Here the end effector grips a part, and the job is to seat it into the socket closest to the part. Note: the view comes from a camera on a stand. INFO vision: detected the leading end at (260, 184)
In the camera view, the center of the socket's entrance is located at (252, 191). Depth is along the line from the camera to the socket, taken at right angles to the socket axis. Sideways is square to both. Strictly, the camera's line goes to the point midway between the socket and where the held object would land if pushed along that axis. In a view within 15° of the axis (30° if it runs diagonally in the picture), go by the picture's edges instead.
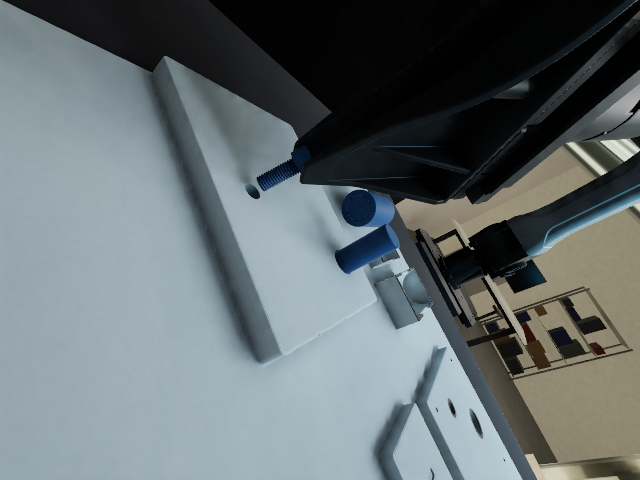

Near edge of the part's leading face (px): (259, 186)
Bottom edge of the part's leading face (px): (264, 191)
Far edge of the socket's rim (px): (256, 187)
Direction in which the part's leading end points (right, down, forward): [-0.89, 0.45, 0.10]
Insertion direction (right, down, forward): [-0.76, 0.47, 0.45]
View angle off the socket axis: 58 deg
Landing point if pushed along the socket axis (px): (252, 190)
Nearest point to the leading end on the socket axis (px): (260, 184)
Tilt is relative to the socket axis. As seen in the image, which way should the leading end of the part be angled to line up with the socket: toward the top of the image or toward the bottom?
bottom
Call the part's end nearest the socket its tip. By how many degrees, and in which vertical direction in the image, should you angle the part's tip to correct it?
11° down
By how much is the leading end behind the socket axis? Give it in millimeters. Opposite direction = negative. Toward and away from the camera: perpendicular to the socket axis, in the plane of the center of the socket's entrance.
0.3
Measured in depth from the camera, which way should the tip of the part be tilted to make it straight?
Away from the camera
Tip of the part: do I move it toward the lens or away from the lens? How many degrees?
Away from the lens, 18°
